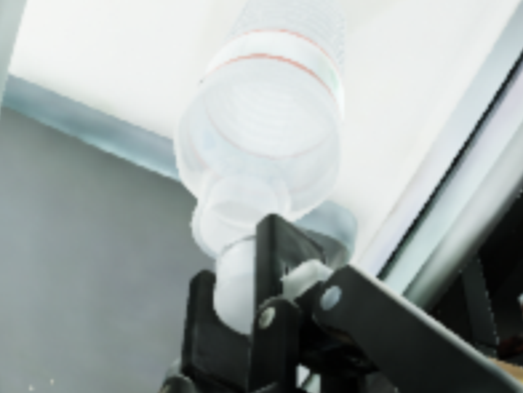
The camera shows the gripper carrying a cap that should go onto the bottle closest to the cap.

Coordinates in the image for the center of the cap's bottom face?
[261, 268]
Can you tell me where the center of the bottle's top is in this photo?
[236, 231]
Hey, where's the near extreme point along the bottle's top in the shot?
[242, 202]
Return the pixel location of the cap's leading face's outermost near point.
[270, 232]
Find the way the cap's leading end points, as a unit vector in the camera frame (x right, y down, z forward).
[-0.06, -0.52, 0.85]
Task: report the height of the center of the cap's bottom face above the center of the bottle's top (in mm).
3.8 mm
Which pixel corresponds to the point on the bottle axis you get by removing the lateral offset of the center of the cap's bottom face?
[234, 240]
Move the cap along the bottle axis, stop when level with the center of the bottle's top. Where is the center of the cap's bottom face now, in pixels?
[263, 260]
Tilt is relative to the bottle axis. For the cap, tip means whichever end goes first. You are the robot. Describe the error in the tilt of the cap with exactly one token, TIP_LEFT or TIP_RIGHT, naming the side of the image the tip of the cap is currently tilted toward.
TIP_LEFT
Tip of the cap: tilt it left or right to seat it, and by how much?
Right by 4°
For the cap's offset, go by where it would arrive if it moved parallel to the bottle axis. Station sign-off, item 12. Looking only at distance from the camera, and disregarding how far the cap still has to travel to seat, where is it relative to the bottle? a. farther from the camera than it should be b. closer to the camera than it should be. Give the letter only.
a
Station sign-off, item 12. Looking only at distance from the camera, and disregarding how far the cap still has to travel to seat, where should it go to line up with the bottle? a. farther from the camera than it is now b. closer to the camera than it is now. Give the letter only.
b
